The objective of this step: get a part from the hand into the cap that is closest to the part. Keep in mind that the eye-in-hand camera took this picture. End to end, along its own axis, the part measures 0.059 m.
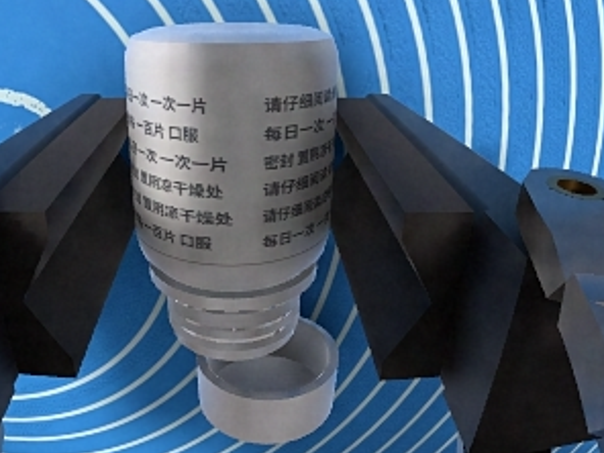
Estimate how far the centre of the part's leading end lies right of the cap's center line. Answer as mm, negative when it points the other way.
-7.2
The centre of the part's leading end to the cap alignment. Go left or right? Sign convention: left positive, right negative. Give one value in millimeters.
-7.2
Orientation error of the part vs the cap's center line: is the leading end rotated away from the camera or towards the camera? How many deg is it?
Towards, 1 degree
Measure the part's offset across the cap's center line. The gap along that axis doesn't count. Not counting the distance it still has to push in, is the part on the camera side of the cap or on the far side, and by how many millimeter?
On the camera side, 4.0 mm.
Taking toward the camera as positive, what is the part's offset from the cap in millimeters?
4.0 mm
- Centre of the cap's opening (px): [267, 349]
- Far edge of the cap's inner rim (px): [266, 314]
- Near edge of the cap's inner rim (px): [268, 391]
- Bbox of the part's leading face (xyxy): [173, 292, 295, 361]
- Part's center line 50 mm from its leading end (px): [231, 78]
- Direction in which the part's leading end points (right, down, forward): [-0.01, 0.93, 0.38]
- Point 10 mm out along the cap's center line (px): [268, 313]
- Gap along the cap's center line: 10.1 mm
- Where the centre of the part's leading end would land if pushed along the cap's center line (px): [234, 361]
